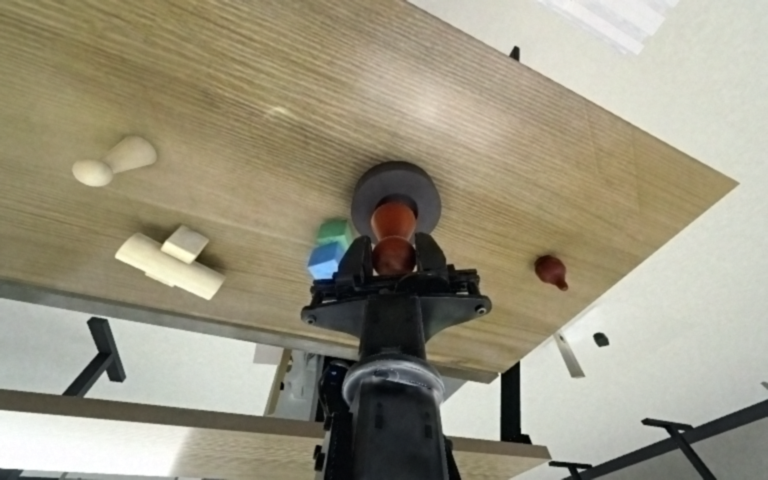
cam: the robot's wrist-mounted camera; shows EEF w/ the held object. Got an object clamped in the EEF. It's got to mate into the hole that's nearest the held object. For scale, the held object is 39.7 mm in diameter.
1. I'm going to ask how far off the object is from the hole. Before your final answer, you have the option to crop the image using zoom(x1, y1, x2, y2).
zoom(340, 150, 500, 310)
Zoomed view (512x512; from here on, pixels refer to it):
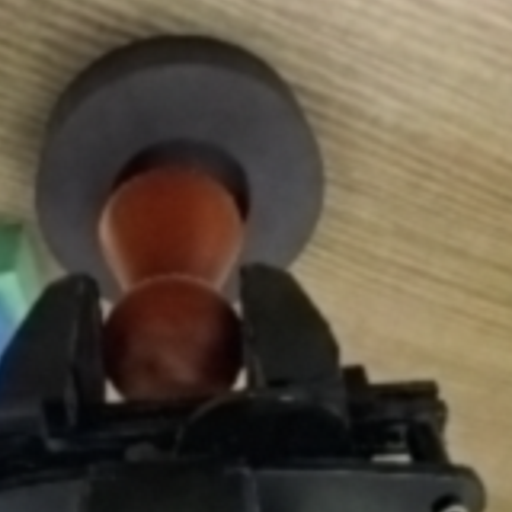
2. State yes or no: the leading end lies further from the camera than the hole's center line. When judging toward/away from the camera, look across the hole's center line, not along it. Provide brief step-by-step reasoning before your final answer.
Leading end at (170, 232), hole at (180, 202)
Gap along the axis ≈ 20.5 mm
Pushed straight in, it lands at (166, 195)
Its miss has a component of 9.4 px nearer to the camera
Scale that way ≈ 2.88 px/mm
Offset = 9.4 / 2.88 = 3.3 mm
=> No
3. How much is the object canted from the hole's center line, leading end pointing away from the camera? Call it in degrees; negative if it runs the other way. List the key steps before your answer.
If it were straight, the object would be seen about 33° from end-on
It's seen about 27° from end-on
Its back end leans 33 - 27 = 6° nearer to the camera, so its leading end points further from the camera
=> 6
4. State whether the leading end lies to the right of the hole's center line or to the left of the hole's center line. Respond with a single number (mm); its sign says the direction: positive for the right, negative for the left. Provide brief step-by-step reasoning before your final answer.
Leading end at (170, 232), hole at (180, 202)
Gap along the axis ≈ 20.5 mm
Pushed straight in, it lands at (166, 195)
Its miss has a component of 13.0 px to the left
Scale that way ≈ 3.34 px/mm
Offset = 13.0 / 3.34 = 3.9 mm
=> -3.9
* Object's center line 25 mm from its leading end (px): (171, 276)
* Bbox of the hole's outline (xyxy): [109, 138, 251, 261]
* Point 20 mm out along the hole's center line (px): (185, 239)
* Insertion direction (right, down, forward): [-0.04, -0.59, 0.81]
